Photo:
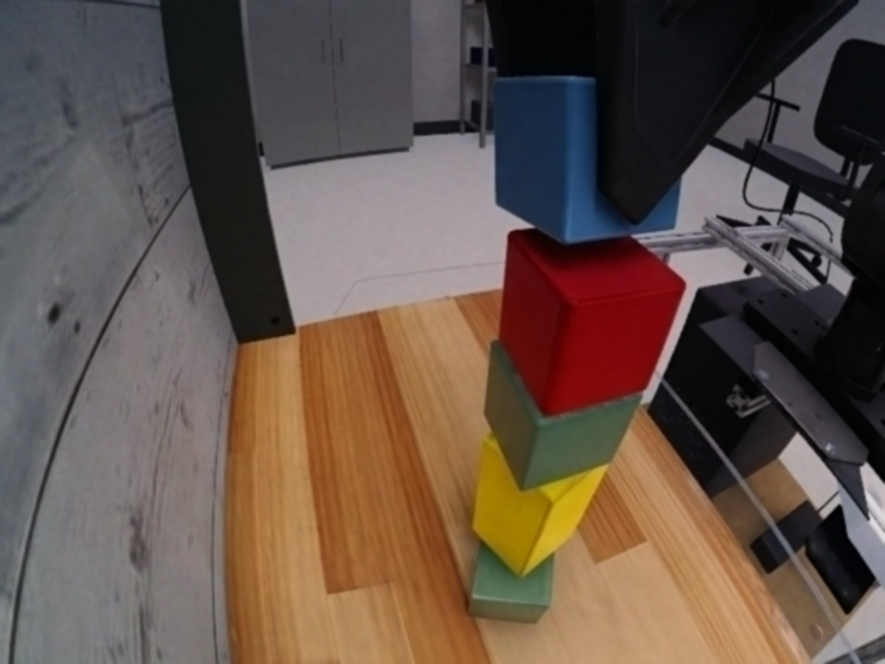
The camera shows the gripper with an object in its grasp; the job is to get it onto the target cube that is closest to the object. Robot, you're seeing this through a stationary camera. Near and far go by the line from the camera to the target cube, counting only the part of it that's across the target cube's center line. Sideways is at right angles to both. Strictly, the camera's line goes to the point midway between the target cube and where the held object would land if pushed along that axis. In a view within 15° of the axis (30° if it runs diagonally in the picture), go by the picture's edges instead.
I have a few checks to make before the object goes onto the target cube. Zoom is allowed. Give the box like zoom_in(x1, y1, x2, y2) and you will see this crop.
zoom_in(400, 70, 790, 460)
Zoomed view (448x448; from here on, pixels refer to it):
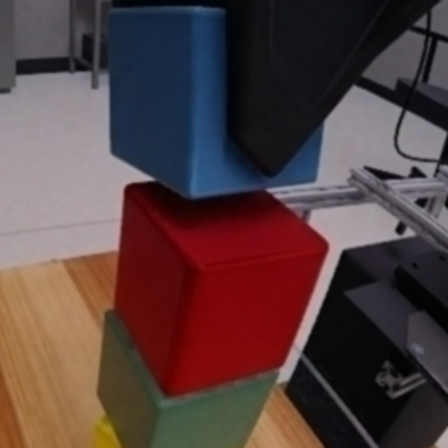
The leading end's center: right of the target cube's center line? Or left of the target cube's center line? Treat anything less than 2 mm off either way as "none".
Left
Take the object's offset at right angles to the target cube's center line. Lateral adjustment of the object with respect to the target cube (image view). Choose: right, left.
Right
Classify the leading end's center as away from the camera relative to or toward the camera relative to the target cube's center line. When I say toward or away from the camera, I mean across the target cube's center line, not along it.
Away
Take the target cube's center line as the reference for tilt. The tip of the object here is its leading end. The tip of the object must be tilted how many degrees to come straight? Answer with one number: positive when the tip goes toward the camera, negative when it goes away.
-5.7°
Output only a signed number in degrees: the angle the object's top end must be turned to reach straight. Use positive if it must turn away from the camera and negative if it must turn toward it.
-5.7
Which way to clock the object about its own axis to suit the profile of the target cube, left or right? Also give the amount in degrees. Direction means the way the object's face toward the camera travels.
3.7° left
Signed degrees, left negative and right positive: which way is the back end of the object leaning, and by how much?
-5.3°
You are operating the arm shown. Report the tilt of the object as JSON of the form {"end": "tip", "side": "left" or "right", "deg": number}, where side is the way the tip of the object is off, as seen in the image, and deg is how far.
{"end": "tip", "side": "right", "deg": 5.3}
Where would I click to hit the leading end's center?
(210, 167)
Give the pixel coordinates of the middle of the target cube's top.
(226, 211)
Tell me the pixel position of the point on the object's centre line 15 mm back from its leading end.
(215, 88)
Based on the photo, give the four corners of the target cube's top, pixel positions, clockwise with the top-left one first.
(118, 182), (245, 171), (337, 246), (195, 270)
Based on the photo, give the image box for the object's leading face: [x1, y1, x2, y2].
[107, 144, 318, 202]
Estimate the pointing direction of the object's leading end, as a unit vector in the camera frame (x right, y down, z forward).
[0.05, 0.85, 0.52]
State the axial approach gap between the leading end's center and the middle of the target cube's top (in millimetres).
4.5
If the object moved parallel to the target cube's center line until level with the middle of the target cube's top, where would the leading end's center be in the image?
(207, 188)
